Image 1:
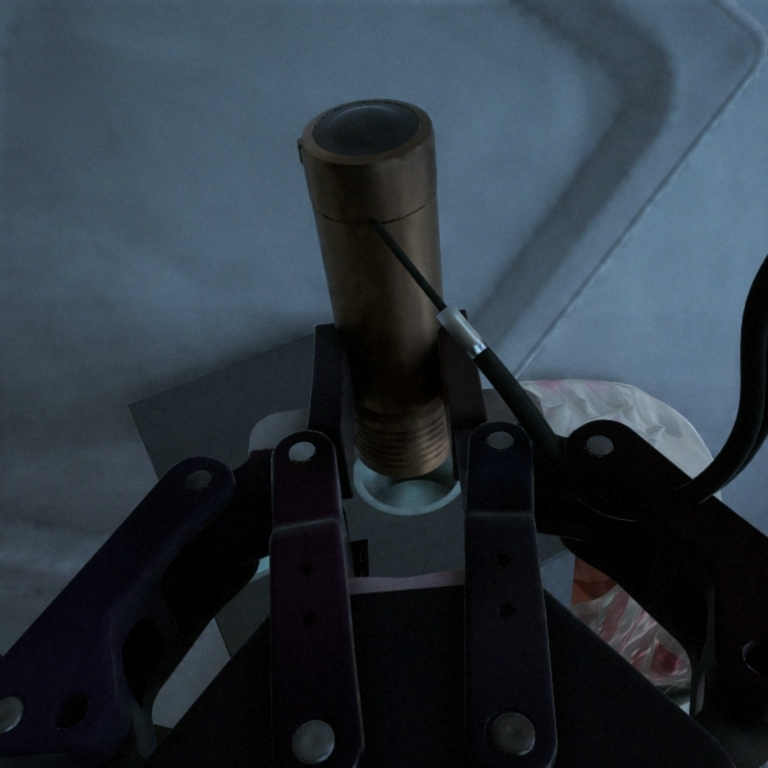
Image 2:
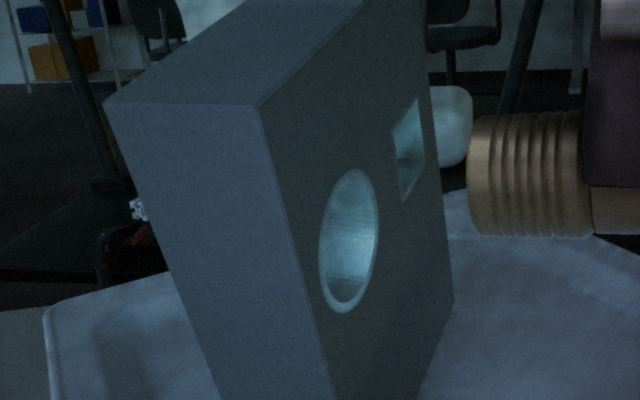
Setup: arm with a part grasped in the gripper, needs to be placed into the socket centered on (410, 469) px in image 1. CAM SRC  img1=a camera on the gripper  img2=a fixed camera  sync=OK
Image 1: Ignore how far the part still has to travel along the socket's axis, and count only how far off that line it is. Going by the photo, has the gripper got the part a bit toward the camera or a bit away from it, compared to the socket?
A bit toward the camera, 18.6 mm.
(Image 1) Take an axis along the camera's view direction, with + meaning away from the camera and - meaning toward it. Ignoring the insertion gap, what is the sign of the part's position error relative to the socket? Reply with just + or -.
-
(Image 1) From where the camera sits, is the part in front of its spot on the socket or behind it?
in front
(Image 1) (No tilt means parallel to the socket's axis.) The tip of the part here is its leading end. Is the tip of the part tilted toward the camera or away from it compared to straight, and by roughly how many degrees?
Away from the camera, 5°
